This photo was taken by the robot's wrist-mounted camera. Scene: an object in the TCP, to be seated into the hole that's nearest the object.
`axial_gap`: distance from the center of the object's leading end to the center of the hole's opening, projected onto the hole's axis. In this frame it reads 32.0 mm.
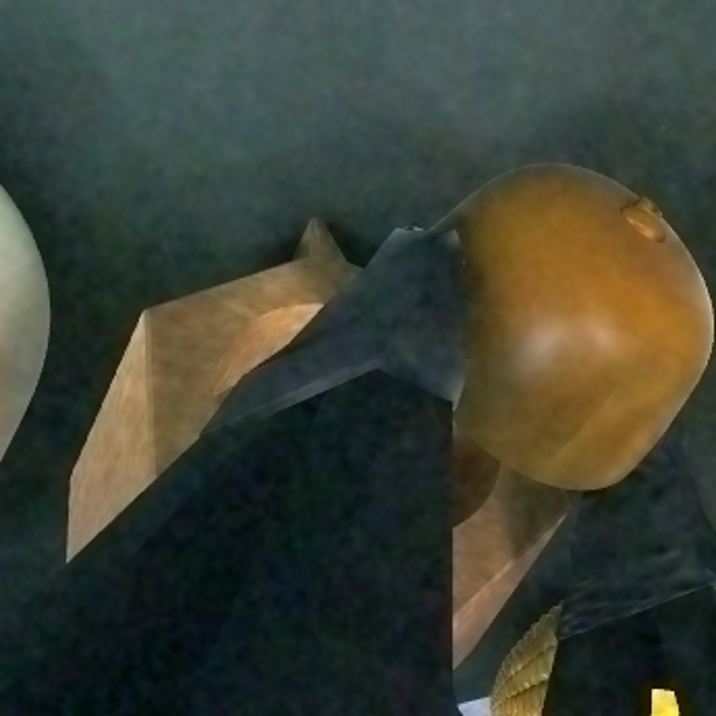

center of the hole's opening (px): (366, 408)
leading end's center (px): (519, 355)
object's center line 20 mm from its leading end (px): (605, 267)
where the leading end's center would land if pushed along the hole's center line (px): (428, 500)
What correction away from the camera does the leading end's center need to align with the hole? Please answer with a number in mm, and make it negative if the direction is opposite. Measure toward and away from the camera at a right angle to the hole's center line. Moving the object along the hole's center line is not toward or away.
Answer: 9.6
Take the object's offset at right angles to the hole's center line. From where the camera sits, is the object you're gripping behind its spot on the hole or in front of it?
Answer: In front
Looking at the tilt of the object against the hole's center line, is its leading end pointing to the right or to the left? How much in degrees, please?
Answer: left, 11.2°
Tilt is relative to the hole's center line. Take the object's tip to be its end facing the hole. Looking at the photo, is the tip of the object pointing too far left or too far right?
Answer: It's pointing too far left.
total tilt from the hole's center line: 11.4°
